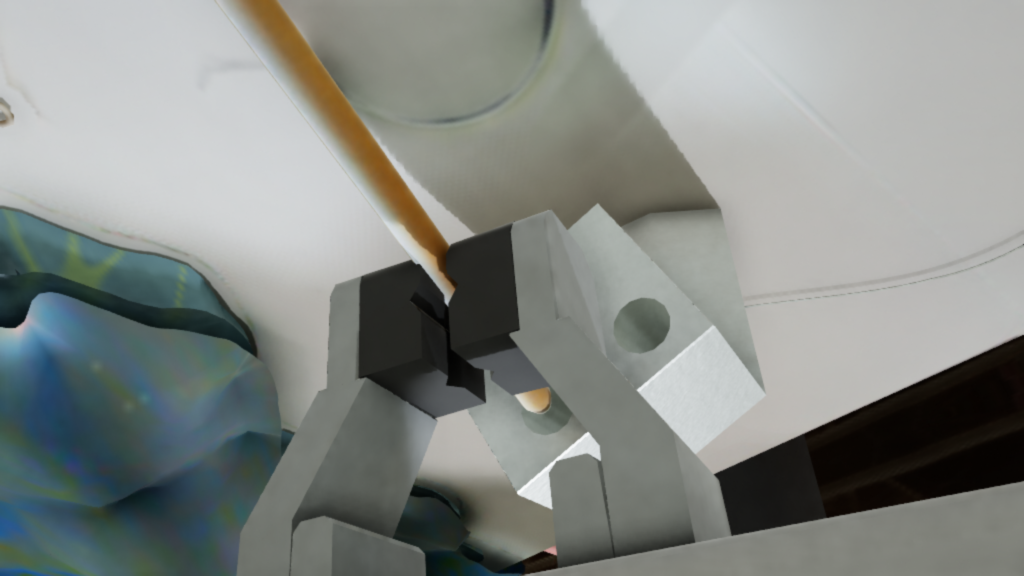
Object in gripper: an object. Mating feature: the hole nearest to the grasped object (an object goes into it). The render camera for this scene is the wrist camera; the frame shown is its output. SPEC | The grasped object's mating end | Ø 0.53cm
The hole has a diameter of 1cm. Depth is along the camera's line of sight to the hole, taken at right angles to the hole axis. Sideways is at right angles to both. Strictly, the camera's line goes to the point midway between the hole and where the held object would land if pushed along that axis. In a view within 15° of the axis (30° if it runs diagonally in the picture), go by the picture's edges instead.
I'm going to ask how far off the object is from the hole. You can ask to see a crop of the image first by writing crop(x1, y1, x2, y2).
crop(490, 340, 620, 470)
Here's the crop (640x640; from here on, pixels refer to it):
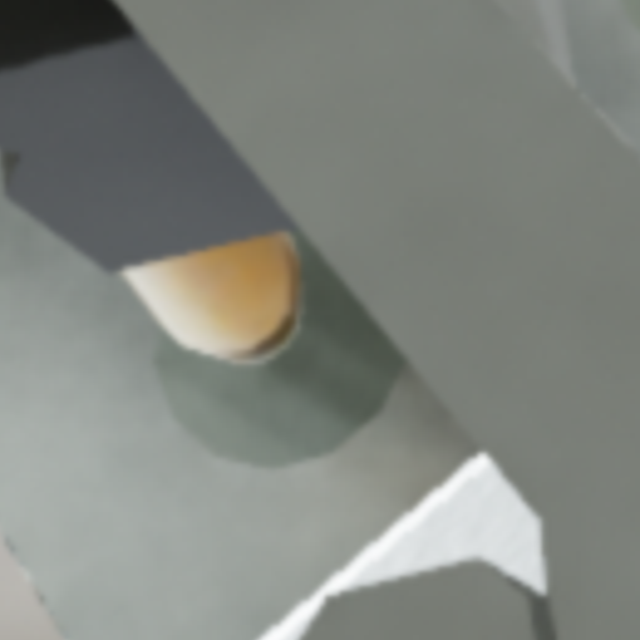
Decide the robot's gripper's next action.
Swing the object's back end 14 deg toward the bottom of the picture and 8 deg toward the viewer, pivoting on its leading end. Then push it straight in.
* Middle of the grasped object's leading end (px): (257, 324)
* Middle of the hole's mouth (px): (282, 325)
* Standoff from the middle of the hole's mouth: 2 mm
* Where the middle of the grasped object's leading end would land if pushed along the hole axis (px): (282, 340)
